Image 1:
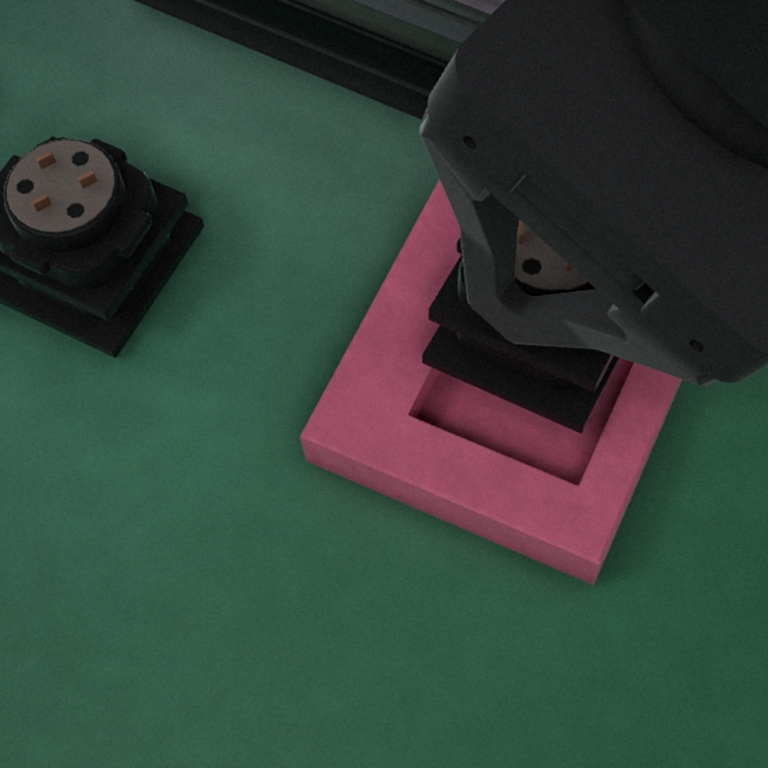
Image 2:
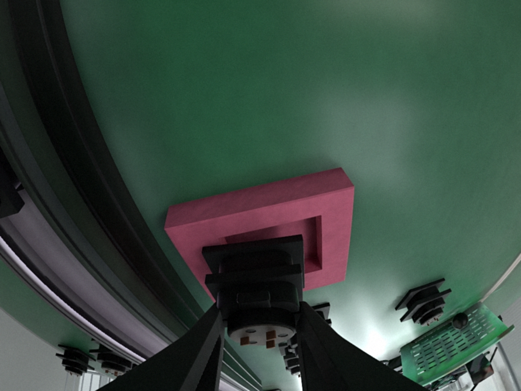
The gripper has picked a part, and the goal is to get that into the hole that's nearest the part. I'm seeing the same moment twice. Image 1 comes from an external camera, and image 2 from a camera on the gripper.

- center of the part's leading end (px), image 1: (540, 326)
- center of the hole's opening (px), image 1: (530, 368)
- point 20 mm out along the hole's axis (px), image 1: (534, 329)
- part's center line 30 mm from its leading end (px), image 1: (550, 254)
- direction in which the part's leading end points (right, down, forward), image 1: [0.02, 0.49, 0.87]
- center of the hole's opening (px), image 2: (276, 256)
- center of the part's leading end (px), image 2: (258, 267)
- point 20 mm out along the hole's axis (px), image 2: (283, 291)
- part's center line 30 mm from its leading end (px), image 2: (261, 324)
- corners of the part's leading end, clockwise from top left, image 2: (202, 246), (302, 233), (303, 282), (225, 291)
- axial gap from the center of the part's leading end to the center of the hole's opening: 2.7 mm
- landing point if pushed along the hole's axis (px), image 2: (257, 263)
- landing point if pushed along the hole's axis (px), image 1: (539, 331)
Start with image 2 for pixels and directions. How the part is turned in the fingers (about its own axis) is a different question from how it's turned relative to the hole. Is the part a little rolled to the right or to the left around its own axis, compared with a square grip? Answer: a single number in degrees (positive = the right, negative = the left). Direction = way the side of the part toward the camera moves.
-9
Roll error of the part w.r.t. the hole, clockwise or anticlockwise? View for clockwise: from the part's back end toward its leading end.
clockwise
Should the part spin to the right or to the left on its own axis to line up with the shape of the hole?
left
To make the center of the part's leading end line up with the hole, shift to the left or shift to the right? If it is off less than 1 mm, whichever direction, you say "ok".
right
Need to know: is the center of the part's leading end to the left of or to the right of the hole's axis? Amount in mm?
left, 9.7 mm
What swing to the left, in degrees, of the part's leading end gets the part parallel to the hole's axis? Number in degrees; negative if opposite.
4
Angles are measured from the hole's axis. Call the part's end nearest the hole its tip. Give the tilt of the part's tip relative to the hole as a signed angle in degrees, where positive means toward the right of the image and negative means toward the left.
+4°
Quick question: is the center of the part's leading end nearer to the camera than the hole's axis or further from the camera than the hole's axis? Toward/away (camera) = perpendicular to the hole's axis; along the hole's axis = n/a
further
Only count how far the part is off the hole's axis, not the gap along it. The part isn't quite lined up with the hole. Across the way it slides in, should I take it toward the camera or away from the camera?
toward
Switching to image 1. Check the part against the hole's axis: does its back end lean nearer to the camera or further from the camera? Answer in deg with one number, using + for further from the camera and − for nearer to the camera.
4
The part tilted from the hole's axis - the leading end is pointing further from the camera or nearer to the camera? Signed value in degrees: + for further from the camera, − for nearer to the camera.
-4
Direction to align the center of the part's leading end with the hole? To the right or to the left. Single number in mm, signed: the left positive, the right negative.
1.2
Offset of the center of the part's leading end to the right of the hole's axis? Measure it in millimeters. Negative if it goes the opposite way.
1.2
